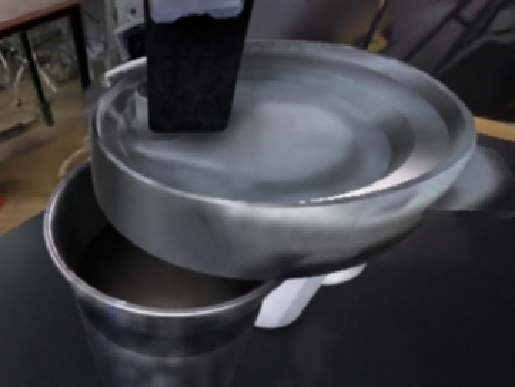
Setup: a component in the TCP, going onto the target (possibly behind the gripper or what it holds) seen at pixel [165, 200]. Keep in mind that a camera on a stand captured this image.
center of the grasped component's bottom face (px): [235, 162]

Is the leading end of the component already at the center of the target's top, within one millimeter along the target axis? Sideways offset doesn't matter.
no
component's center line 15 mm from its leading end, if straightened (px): [246, 116]
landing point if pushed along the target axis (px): [232, 173]

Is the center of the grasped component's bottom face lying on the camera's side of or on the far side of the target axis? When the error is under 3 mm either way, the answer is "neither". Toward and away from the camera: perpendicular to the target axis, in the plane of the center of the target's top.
far side

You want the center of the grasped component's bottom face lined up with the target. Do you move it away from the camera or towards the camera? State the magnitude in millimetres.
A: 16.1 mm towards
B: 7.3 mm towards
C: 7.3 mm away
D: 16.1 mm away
A

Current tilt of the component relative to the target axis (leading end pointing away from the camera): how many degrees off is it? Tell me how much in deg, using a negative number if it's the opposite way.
1

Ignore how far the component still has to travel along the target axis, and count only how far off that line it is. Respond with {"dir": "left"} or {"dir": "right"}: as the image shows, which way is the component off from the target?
{"dir": "right"}
